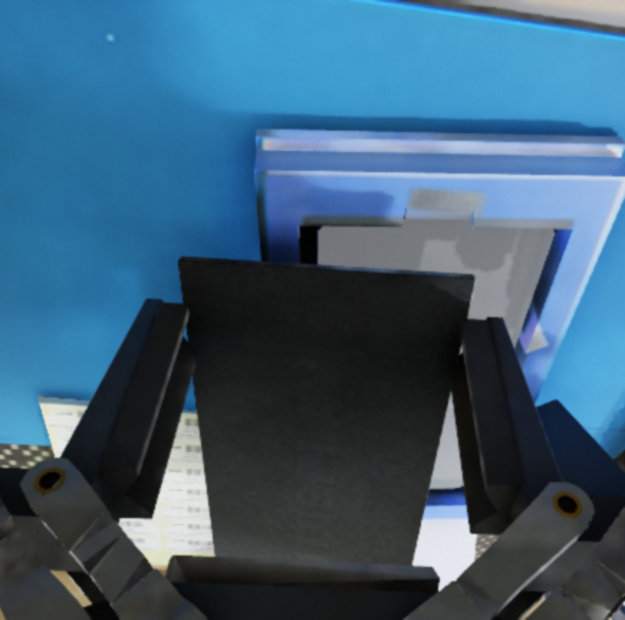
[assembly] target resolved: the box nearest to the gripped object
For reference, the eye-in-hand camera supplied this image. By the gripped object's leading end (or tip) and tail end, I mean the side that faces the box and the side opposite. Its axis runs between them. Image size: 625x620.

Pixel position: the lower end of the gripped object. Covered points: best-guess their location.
(318, 471)
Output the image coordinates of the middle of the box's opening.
(406, 398)
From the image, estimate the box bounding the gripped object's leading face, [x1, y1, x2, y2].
[179, 255, 475, 602]
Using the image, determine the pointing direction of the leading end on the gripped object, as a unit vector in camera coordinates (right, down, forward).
[0.02, -0.60, 0.80]
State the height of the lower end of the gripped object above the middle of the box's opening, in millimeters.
31.3 mm
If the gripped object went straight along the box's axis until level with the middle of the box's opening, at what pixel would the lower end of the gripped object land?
(318, 398)
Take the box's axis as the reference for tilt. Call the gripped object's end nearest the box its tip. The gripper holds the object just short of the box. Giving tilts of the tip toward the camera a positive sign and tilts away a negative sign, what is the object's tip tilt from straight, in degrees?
-9.2°
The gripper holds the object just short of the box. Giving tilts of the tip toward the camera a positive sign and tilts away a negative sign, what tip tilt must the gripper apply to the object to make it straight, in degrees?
+9.2°
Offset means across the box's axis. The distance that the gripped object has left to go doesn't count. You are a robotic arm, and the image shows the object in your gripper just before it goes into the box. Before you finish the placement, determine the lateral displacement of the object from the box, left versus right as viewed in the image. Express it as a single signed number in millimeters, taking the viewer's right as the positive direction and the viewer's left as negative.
-33.9 mm
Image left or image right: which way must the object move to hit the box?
Image right
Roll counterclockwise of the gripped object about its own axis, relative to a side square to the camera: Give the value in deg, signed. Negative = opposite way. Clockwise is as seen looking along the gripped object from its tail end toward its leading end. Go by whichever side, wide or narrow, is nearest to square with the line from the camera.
0.9
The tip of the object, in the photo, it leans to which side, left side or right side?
right
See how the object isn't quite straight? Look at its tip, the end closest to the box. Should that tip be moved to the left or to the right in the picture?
Left
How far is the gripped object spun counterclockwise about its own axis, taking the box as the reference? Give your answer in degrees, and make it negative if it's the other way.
-1.2
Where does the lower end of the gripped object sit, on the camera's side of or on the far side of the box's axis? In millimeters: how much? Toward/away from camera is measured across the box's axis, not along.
Camera's side, 3.4 mm
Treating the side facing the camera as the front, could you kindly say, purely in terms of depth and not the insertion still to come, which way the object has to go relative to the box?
Toward the back
